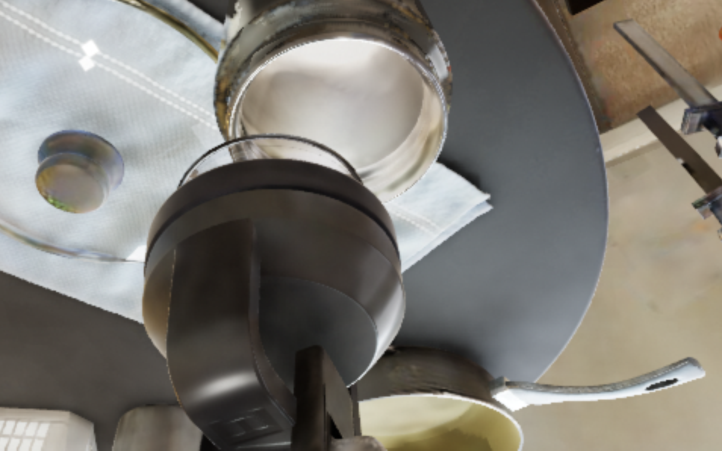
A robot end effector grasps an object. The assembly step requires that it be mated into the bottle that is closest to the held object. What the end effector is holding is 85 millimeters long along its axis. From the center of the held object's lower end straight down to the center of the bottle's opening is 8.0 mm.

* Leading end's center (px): x=271, y=211
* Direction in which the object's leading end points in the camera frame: [-0.04, -0.57, 0.82]
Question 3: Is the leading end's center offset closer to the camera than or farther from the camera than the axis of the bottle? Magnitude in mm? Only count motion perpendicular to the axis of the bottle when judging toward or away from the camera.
25.7 mm farther
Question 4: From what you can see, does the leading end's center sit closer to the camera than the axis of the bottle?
No
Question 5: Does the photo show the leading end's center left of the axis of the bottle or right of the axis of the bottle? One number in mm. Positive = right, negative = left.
-23.6
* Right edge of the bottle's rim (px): x=442, y=130
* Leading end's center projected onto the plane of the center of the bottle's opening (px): x=271, y=195
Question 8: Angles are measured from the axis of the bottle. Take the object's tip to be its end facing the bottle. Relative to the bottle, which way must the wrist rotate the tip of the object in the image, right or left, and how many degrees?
Right, 2 degrees
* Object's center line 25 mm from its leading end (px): x=272, y=264
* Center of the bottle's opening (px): x=336, y=135
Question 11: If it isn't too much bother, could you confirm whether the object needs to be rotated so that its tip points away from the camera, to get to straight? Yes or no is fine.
No
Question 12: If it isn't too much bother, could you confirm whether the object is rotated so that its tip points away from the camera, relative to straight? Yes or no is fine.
Yes
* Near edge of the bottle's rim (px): x=336, y=40
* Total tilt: 4°
